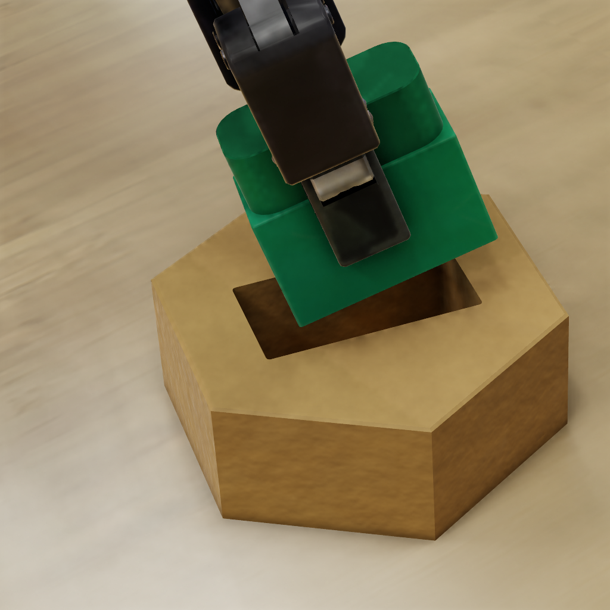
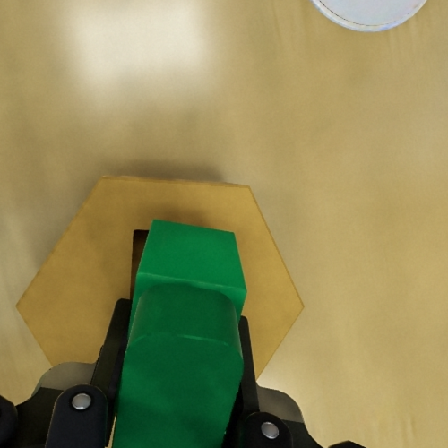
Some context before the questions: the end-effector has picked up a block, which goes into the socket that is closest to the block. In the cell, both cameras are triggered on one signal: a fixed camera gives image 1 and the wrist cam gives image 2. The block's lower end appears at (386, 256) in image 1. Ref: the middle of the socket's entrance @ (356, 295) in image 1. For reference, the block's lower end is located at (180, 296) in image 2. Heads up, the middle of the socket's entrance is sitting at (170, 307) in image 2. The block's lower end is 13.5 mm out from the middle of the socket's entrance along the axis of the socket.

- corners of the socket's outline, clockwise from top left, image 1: (231, 288), (440, 235), (483, 303), (267, 360)
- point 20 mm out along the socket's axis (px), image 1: (353, 243)
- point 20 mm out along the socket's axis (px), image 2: (175, 326)
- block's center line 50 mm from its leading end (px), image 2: (172, 403)
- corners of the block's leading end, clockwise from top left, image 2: (152, 218), (235, 232), (203, 362), (131, 352)
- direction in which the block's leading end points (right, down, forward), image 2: [0.00, -0.36, 0.93]
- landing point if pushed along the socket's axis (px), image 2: (176, 285)
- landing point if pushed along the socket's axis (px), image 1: (388, 292)
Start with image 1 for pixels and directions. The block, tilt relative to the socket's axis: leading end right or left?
right
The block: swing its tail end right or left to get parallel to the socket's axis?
right
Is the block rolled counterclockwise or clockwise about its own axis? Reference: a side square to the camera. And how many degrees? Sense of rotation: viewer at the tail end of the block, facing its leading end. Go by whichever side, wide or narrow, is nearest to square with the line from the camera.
0°
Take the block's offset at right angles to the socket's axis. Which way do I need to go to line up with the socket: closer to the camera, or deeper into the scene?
Closer to the camera.
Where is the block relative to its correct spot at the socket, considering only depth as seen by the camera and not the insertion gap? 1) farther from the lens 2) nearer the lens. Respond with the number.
1
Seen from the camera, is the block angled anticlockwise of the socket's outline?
No
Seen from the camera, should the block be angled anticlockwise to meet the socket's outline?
Yes
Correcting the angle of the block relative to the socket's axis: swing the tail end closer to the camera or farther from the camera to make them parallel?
closer
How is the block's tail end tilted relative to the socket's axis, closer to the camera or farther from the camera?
farther
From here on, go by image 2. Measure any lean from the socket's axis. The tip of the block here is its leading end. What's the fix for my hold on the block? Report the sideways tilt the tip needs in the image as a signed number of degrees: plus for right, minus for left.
-14°
